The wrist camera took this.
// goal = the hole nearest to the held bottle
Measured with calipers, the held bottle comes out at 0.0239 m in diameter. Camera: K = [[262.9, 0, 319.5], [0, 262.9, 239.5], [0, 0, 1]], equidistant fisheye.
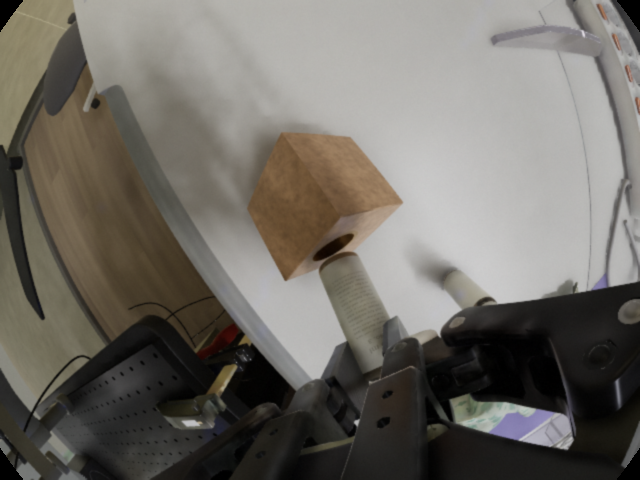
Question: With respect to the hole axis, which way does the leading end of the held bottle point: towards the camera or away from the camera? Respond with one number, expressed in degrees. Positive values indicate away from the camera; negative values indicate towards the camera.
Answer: 14
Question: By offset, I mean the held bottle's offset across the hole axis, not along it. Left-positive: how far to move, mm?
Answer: -2 mm
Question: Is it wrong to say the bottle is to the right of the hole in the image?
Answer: Yes
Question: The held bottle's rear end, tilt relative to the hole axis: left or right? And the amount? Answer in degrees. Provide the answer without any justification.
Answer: 6 deg left
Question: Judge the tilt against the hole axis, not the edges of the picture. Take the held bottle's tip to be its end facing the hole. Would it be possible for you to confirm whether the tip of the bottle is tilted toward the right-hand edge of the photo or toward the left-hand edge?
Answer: It is tilted toward the right-hand edge.
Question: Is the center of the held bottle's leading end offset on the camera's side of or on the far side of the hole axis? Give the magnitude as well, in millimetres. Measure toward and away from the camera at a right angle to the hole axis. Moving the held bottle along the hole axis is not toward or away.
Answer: Can't tell exactly from this view: probably between 4 mm to the camera's side and 6 mm to the far side. A closer look or another angle would help.
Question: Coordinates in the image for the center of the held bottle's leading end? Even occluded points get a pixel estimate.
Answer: [337, 262]
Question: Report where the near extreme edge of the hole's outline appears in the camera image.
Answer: [330, 242]
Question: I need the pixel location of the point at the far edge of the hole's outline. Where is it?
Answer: [336, 252]
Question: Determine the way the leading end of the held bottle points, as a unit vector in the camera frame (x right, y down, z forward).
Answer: [-0.35, -0.78, 0.51]
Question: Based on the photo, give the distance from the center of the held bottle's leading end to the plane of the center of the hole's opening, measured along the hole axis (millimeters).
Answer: 9
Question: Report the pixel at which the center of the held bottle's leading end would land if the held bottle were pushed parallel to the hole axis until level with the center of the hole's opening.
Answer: [329, 249]
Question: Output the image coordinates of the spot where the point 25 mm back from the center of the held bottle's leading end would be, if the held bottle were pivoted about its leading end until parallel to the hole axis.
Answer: [362, 302]
